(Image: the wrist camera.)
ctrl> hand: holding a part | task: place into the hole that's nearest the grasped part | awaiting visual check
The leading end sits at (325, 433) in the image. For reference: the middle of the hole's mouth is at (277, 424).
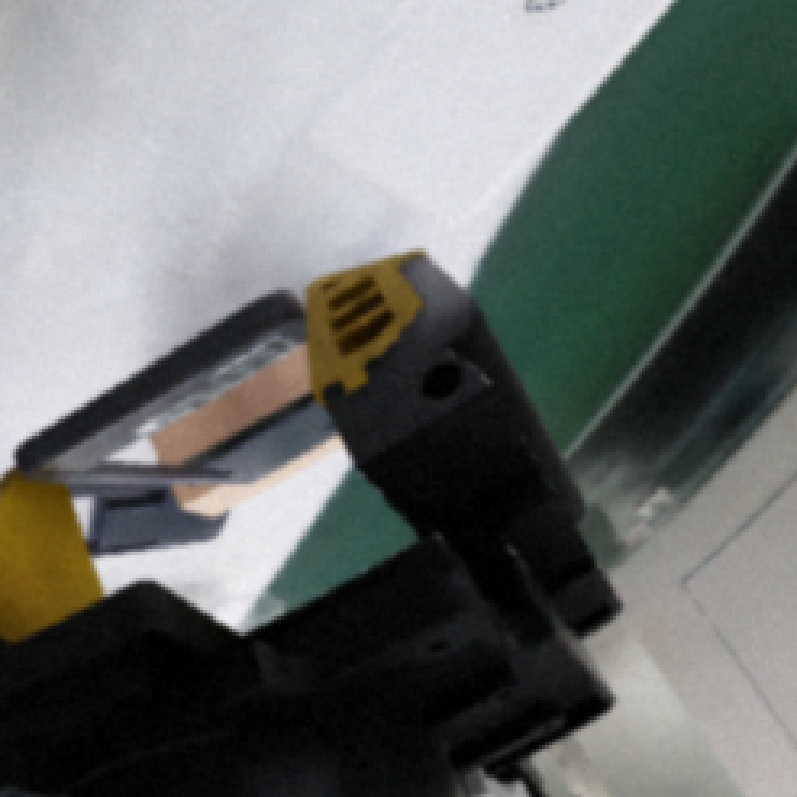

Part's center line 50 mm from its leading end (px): (290, 425)
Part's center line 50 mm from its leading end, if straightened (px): (296, 406)
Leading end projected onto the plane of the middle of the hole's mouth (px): (328, 435)

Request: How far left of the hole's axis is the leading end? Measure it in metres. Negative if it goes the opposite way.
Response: -0.0211

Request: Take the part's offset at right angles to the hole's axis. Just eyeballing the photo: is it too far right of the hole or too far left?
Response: It's too far right.

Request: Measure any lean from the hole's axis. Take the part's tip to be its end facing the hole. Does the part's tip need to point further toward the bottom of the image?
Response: Yes

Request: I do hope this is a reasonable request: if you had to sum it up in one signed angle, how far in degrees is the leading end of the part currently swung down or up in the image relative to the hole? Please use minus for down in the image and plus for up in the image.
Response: +8°

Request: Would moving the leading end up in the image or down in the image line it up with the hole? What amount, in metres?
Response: Up, 0.0053 m

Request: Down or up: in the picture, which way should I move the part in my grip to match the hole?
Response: up

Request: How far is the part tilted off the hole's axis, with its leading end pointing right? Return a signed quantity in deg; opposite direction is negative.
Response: 3

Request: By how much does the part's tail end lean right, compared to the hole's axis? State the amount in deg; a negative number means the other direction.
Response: -3
